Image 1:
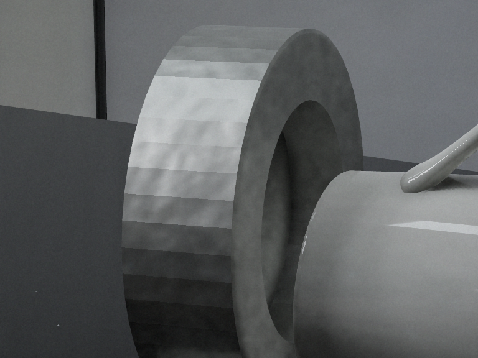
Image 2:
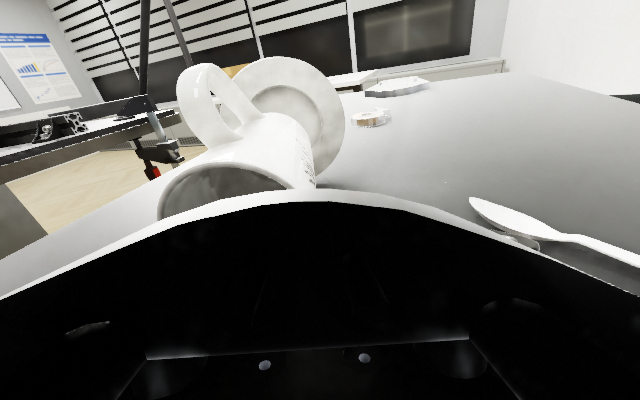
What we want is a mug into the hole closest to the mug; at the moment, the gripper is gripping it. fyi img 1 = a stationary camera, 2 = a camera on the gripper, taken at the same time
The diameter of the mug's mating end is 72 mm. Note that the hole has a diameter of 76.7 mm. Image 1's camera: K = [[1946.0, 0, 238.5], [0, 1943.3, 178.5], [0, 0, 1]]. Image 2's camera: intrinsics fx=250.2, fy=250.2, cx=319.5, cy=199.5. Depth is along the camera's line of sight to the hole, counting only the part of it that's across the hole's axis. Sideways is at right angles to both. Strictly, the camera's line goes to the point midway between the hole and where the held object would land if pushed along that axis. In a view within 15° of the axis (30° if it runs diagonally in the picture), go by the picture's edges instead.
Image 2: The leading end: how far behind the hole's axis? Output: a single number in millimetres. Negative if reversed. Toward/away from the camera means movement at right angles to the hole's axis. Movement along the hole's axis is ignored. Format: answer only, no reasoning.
+19

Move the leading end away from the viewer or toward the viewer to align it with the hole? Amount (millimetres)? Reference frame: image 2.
19 mm toward

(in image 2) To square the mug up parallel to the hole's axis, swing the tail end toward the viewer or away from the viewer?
Toward

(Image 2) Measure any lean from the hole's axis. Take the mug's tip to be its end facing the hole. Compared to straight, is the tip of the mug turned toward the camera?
Yes
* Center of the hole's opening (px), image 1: [304, 221]
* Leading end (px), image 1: [334, 280]
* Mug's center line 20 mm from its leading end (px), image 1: [395, 289]
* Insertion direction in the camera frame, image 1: [-0.93, -0.06, 0.37]
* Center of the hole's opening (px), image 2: [283, 127]
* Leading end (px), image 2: [275, 149]
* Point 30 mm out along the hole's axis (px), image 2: [280, 135]
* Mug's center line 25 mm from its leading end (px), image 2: [271, 159]
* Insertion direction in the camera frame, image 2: [-0.03, -0.48, 0.88]
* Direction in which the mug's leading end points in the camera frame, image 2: [0.00, -0.53, 0.85]
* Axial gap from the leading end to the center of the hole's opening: 13 mm
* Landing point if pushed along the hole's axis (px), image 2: [277, 145]
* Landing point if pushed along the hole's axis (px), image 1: [294, 277]

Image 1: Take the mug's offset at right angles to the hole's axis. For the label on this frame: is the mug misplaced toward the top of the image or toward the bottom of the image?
Bottom

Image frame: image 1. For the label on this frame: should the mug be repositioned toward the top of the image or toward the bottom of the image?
Top
